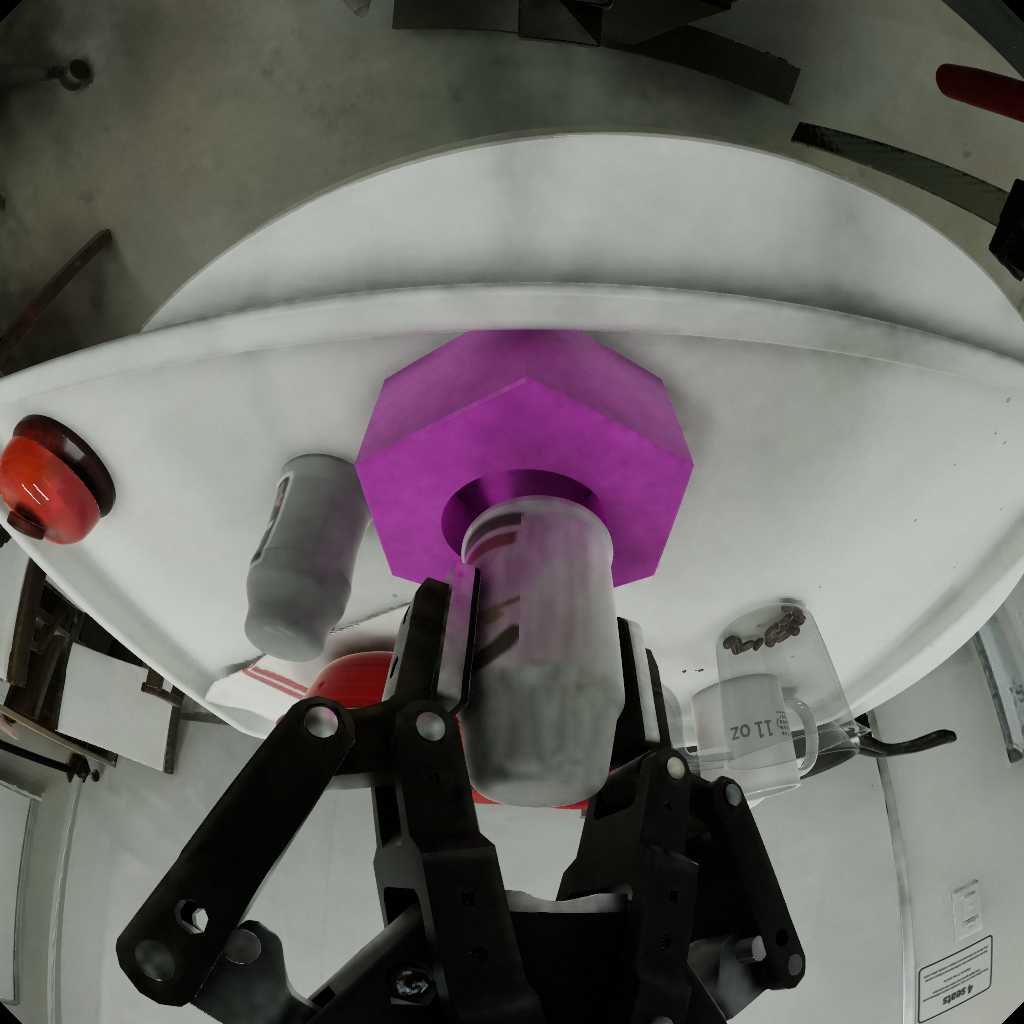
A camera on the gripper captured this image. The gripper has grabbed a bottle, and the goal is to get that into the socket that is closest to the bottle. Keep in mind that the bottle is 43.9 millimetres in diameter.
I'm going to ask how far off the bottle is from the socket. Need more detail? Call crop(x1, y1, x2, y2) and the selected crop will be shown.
crop(170, 250, 750, 830)
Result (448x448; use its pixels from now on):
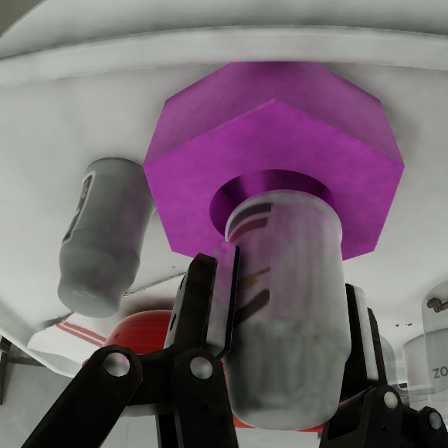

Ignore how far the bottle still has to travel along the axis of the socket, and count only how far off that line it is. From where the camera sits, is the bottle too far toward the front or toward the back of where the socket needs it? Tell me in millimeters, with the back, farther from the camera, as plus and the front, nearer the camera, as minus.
+4.4 mm

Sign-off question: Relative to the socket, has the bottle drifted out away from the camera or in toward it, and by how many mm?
Out away from the camera, 4.4 mm

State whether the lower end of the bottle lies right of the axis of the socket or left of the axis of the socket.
right

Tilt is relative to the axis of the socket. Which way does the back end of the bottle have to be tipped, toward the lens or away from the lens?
Away from the lens

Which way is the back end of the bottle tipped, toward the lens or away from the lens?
Toward the lens

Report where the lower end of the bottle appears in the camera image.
[283, 233]

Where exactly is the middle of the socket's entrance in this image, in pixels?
[273, 215]

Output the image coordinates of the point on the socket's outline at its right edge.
[337, 214]

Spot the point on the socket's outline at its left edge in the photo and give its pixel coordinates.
[210, 216]

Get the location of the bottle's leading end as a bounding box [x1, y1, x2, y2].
[225, 188, 341, 270]

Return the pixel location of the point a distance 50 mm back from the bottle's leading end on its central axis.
[284, 353]

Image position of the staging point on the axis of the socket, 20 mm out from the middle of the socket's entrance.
[274, 260]

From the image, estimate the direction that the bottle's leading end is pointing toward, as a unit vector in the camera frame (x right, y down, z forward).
[0.03, -0.64, 0.77]

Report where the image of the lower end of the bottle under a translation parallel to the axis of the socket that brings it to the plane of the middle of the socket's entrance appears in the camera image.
[283, 222]

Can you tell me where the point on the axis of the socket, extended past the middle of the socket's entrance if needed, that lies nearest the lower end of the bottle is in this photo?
[273, 226]

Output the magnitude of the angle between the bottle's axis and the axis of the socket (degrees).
9°
